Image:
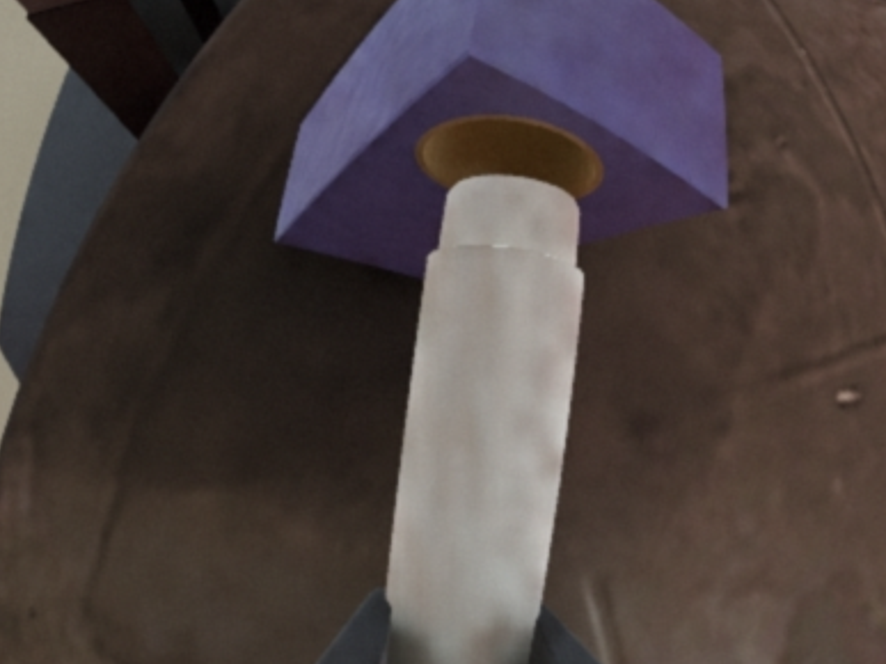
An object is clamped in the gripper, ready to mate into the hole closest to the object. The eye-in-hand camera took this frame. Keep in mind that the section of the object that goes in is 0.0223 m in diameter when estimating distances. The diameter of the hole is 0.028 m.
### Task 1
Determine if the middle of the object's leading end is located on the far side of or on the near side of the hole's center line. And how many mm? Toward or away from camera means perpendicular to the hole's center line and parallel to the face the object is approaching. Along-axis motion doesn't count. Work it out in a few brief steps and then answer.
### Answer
Leading end at (513, 199), hole at (508, 165)
Gap along the axis ≈ 10.5 mm
Pushed straight in, it lands at (520, 139)
Its miss has a component of 27.4 px to the near side
Scale that way ≈ 3.07 px/mm
Offset = 27.4 / 3.07 = 8.9 mm
Answer: 8.9 mm to the near side
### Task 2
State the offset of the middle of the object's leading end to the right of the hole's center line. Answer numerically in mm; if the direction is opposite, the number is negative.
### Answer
1.4
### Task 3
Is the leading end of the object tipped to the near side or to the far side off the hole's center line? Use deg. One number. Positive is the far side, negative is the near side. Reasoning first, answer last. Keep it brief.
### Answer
Leading end at (513, 199)
50 mm back along its center line: (471, 540)
If it were straight, that would be at (468, 547)
The difference has a component of 5.0 px to the far side
At about 1.05 px/mm, that's 5.0 / 1.05 = 4.8 mm
Its tail end leans asin(4.8 / 50) = 6° that way, so its leading end points to the near side
Answer: -6
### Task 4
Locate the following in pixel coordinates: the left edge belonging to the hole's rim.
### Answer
(423, 157)
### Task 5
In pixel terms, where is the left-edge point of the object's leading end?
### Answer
(447, 191)
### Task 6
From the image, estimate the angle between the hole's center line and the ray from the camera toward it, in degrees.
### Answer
61
